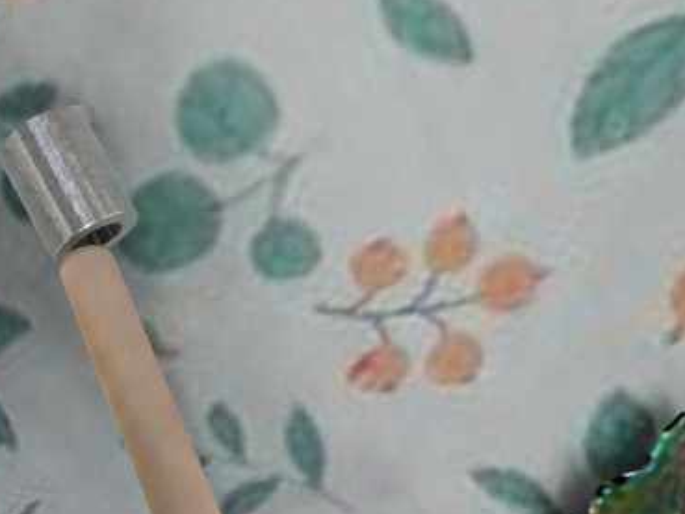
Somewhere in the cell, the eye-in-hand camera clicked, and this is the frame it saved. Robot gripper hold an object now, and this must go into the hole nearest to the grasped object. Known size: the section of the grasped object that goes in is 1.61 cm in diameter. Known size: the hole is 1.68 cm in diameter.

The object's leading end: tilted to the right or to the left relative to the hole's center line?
Right
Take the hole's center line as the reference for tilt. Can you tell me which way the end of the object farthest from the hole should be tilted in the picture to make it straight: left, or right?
Right
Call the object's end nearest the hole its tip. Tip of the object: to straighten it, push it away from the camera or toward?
Toward
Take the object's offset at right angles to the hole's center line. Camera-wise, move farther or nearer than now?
Farther
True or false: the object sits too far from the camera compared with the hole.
False
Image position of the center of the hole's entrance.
[96, 239]
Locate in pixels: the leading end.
[83, 256]
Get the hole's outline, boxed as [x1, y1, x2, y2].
[71, 222, 122, 255]
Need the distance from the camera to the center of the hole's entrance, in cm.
23.5 cm
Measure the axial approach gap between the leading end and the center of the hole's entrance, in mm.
3.2 mm
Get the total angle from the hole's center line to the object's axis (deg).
21°
